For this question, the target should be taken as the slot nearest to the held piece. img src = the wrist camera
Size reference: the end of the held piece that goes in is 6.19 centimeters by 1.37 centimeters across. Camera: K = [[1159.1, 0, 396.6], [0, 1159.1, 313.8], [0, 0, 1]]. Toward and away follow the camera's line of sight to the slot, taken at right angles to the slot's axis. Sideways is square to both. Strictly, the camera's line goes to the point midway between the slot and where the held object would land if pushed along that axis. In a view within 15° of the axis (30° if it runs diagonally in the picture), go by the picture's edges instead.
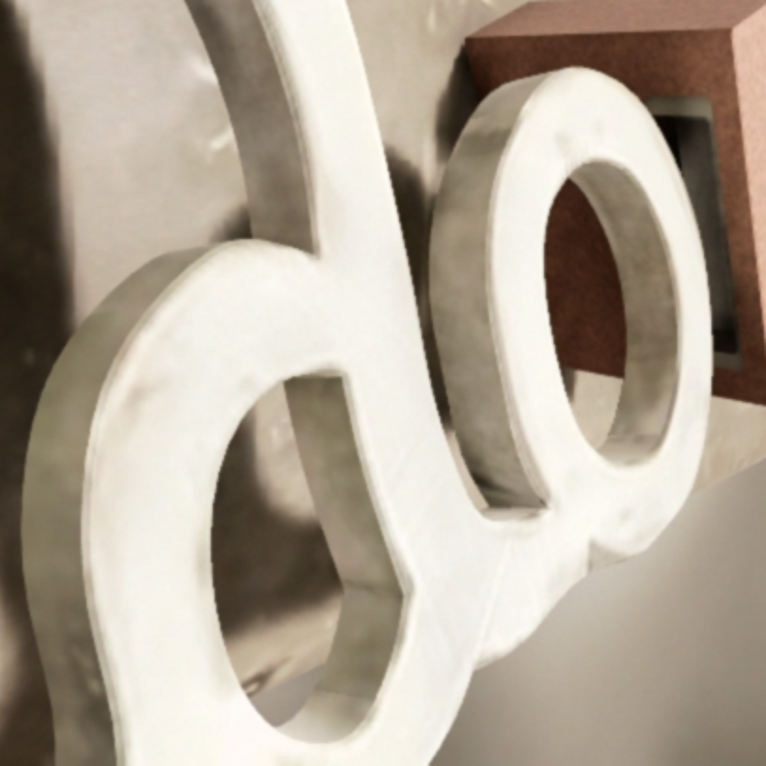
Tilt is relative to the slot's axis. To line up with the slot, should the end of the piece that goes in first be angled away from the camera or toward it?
toward
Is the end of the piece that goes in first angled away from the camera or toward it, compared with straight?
away
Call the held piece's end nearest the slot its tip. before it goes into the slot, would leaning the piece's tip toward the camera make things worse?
no
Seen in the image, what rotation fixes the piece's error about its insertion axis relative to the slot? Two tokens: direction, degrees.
clockwise 10
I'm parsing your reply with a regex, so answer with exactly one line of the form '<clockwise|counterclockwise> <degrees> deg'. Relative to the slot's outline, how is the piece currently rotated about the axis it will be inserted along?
counterclockwise 10 deg
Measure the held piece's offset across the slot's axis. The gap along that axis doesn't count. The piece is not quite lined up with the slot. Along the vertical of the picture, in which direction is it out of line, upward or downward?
Upward
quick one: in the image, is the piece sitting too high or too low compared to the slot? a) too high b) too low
a
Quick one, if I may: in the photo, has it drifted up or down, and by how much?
Up, 6 mm
